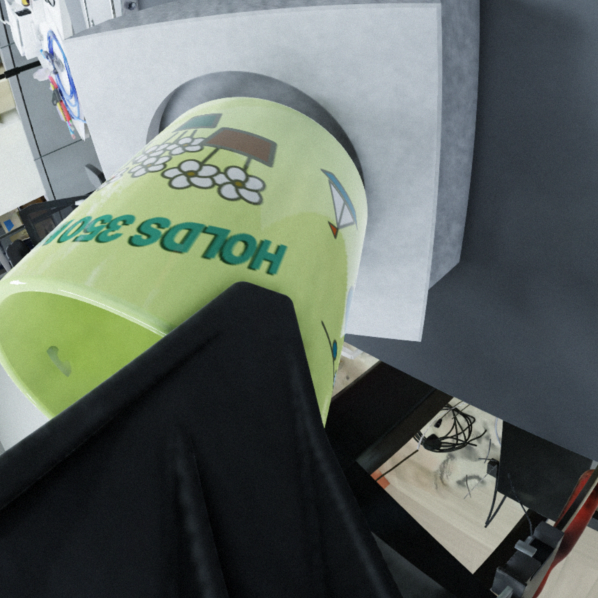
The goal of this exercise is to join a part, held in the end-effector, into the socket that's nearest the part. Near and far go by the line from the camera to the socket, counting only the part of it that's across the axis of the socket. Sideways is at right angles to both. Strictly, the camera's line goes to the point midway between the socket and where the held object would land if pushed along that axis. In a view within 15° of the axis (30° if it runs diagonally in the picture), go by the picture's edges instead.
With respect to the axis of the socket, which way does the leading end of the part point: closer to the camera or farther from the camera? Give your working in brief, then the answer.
If it were straight, the part would be seen about 40° from end-on
It's seen about 37° from end-on
Its tail end leans 40 - 37 = 3° closer to the camera, so its leading end points farther from the camera
Answer: farther
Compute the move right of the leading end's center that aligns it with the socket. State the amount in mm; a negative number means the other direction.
-6.2
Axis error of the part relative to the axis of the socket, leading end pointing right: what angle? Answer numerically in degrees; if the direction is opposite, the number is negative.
-1
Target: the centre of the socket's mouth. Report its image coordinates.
[247, 183]
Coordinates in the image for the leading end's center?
[254, 202]
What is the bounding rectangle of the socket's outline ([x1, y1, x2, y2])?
[145, 71, 364, 271]
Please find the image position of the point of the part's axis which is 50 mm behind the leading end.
[202, 292]
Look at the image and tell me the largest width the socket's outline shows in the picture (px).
233 px
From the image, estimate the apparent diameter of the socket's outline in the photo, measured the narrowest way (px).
184 px
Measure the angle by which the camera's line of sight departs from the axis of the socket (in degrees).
39 degrees
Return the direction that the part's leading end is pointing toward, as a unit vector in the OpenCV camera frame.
[0.29, -0.52, 0.80]
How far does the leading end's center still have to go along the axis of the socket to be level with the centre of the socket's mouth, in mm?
6.1 mm
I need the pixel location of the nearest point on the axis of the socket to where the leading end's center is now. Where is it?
[241, 191]
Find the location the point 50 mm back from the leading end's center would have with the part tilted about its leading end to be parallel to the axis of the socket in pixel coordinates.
[197, 296]
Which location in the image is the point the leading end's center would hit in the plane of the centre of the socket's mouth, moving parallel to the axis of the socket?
[259, 193]
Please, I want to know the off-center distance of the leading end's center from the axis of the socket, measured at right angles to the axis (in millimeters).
6.2 mm
